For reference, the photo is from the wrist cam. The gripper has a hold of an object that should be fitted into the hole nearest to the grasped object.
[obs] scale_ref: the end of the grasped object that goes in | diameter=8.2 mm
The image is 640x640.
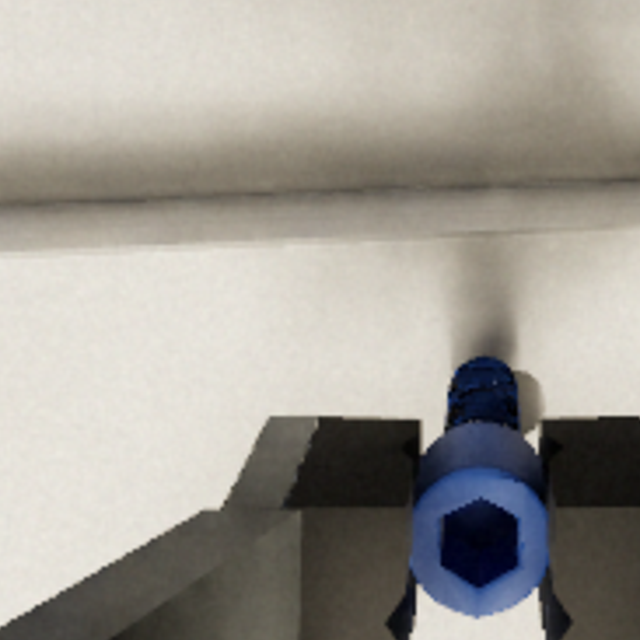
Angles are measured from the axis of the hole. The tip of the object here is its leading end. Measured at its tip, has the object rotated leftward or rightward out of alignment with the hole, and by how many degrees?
Rightward, 6°
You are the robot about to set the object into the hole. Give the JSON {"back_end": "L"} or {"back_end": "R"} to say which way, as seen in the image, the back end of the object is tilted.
{"back_end": "L"}
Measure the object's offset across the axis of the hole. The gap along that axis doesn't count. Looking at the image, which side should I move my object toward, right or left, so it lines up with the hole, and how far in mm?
Right, 3 mm
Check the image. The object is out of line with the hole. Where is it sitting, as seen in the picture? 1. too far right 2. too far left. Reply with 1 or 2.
2
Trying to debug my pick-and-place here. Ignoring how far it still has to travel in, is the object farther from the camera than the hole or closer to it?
Closer
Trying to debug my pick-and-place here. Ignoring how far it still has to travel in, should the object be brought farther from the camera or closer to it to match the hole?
Farther
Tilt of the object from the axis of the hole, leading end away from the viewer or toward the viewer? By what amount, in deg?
Away, 9°
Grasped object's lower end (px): [483, 388]
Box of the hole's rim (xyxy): [474, 371, 545, 440]
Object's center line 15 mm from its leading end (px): [481, 457]
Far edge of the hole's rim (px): [517, 438]
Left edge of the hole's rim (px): [474, 416]
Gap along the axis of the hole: 2 mm
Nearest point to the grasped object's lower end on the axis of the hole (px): [512, 416]
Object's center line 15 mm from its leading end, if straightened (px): [500, 475]
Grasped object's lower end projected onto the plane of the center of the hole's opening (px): [481, 378]
